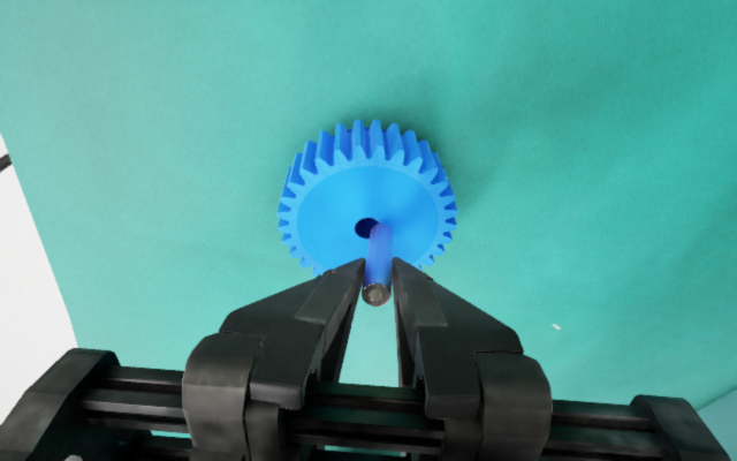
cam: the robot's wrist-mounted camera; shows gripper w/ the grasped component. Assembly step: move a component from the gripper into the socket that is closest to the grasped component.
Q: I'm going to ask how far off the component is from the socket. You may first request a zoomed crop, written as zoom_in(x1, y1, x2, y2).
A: zoom_in(310, 180, 430, 300)
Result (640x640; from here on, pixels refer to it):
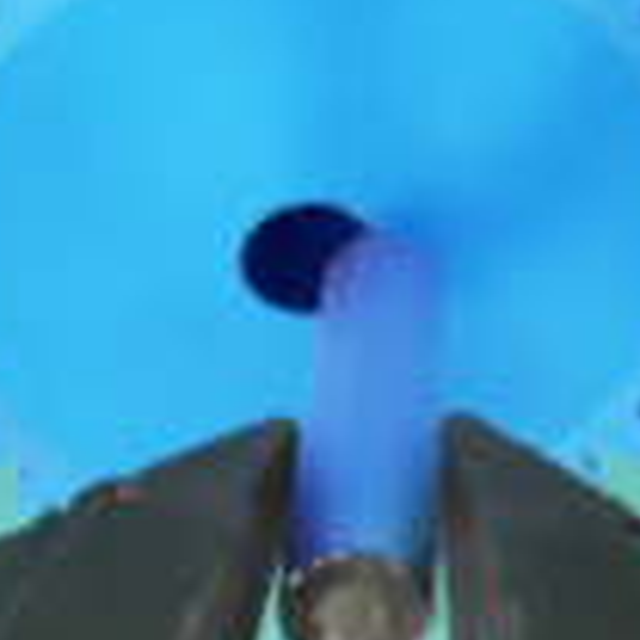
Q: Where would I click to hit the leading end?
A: (384, 284)
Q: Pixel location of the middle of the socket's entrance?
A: (311, 260)
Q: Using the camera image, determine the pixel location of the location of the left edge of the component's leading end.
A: (324, 286)
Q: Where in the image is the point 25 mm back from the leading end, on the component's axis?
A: (372, 418)
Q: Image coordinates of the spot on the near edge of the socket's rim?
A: (306, 206)
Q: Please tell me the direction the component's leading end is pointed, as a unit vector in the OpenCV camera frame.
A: [0.08, -0.47, 0.88]
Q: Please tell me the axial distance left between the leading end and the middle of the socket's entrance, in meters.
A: 0.0041
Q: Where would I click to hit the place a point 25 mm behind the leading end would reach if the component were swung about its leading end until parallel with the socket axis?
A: (402, 461)
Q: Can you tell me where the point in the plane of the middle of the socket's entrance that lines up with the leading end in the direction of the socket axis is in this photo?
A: (382, 258)
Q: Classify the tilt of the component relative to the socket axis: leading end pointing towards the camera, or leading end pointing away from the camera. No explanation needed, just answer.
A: Away
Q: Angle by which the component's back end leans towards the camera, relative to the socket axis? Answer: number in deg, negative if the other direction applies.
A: +12
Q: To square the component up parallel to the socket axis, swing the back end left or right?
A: Right
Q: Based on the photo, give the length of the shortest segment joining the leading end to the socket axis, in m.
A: 0.0072
